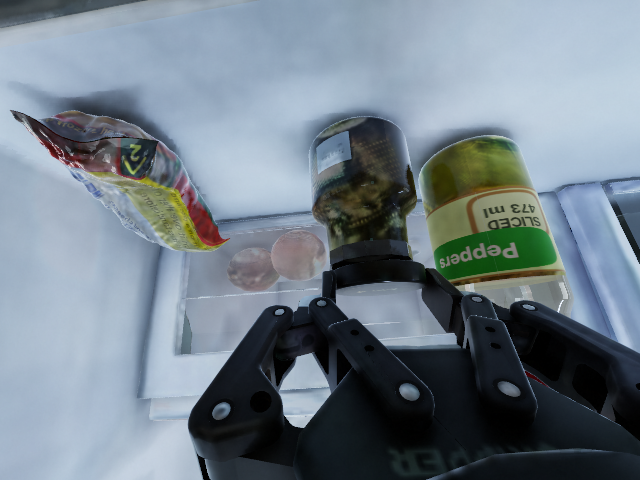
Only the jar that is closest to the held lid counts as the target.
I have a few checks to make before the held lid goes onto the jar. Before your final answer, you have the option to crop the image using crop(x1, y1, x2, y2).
crop(320, 220, 490, 390)
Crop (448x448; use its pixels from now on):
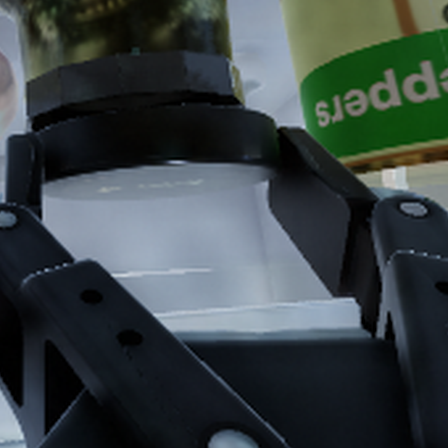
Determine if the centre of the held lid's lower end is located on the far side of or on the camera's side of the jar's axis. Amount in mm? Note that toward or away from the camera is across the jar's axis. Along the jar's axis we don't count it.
Can't tell exactly from this view: probably between 4 mm to the camera's side and 9 mm to the far side. I'd look again from closer, or from another side.
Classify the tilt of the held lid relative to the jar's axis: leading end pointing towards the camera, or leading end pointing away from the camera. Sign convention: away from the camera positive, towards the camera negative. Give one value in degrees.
+1
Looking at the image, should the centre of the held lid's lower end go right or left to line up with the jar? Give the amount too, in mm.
Left, 3 mm
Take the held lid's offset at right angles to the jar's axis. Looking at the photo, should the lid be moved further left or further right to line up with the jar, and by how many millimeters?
Further left, 3 mm
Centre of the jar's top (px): [131, 119]
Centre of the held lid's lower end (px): [147, 135]
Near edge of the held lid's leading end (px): [144, 106]
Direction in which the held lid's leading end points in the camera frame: [-0.04, -0.94, 0.33]
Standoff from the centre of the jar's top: 4 mm
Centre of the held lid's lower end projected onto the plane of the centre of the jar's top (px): [145, 121]
